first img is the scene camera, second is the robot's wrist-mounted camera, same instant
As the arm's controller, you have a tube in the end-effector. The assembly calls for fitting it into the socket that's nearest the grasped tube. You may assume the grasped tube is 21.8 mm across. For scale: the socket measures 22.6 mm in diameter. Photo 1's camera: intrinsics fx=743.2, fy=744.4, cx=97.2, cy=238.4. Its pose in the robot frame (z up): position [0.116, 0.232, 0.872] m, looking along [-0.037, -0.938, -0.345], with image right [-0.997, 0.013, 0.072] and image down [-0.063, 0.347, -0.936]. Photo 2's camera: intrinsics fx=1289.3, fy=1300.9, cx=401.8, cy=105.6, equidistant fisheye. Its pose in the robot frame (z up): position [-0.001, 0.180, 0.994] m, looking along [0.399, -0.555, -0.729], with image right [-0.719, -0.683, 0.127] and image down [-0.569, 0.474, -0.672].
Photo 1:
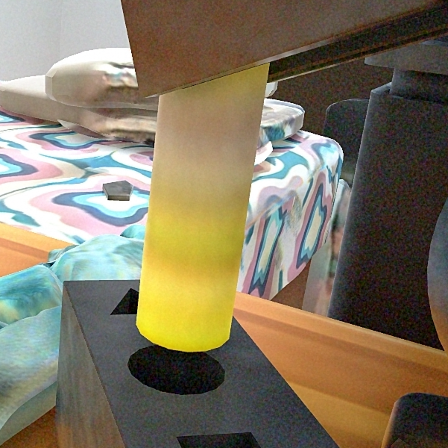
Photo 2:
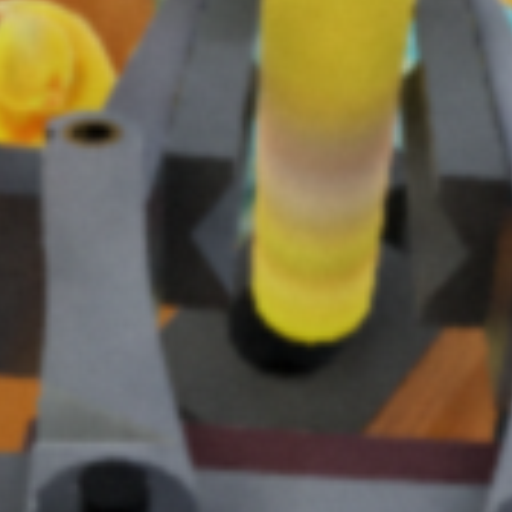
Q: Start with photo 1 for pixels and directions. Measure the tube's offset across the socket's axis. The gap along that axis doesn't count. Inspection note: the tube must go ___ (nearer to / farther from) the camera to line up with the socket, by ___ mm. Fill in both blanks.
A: Nearer to, 5.0 mm

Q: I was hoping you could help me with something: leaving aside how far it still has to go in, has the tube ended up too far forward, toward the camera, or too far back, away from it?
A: back
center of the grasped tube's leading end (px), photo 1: [182, 328]
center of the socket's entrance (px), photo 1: [176, 368]
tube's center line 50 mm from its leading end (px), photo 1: [208, 120]
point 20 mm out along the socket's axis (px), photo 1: [185, 290]
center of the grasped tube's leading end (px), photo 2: [312, 292]
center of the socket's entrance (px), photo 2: [286, 325]
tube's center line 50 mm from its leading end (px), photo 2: [327, 118]
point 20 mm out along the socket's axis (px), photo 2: [292, 265]
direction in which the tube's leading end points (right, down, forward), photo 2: [-0.10, 0.66, 0.74]
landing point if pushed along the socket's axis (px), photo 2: [309, 315]
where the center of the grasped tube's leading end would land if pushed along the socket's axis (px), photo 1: [179, 358]

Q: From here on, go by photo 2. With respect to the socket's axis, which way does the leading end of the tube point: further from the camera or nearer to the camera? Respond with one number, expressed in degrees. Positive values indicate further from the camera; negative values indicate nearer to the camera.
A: 1

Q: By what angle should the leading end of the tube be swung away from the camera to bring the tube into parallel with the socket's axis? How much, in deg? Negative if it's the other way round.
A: -1
